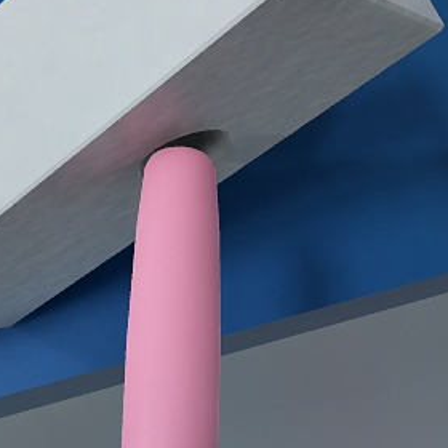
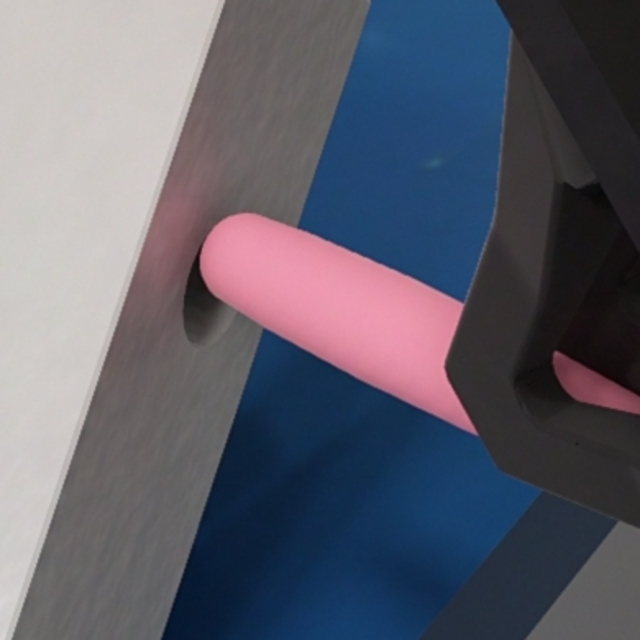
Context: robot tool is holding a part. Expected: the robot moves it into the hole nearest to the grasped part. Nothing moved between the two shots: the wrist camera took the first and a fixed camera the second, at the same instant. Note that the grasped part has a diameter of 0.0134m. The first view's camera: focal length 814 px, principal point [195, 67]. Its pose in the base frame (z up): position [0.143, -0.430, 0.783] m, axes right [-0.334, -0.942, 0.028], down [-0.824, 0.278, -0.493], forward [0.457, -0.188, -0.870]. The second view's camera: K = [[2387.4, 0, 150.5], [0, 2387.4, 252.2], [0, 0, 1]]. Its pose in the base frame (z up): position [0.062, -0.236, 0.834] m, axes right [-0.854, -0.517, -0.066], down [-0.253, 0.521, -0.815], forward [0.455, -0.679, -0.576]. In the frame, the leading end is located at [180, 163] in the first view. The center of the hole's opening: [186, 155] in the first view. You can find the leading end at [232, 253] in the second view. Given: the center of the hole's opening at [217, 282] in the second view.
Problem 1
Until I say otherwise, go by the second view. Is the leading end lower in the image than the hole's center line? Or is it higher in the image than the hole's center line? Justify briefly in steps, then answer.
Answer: Leading end at [232, 253], hole at [217, 282]
Gap along the axis ≈ 4.0 mm
Pushed straight in, it lands at [205, 245]
Its miss has a component of 32.2 px up in the image
Scale that way ≈ 7.67 px/mm
Offset = 32.2 / 7.67 = 4.2 mm
=> higher
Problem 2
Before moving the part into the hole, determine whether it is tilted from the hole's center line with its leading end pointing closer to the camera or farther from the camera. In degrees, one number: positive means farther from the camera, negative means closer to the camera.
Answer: 21
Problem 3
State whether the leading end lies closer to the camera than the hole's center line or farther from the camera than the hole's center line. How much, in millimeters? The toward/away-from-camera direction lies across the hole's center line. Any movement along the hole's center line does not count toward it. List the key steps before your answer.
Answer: The second view: leading end at [232, 253], hole at [217, 282]
The first view: leading end at [180, 163], hole at [186, 155]
Let g be the gap along the axis, d the offset away from the second view's camera, and s the offset downward in the second view
s ≈ -4.2 mm
In the second view it looks 0.7 mm out along the axis: 0.9 g + 0.43 d = 0.7
In the first view it looks -1.3 mm across the axis (right is positive): 0.65 d - 0.76 s = -1.3
Solving: g = 4.1 mm, d = -6.9 mm
=> closer, 6.9 mm
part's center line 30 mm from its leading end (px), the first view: [173, 343]
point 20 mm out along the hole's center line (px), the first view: [225, 260]
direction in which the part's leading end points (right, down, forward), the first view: [0.02, -0.79, 0.61]
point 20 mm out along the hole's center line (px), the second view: [353, 323]
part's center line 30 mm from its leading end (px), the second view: [388, 330]
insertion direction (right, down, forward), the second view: [-0.85, -0.25, 0.46]
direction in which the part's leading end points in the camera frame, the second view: [-0.60, -0.30, 0.74]
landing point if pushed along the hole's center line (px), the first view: [172, 142]
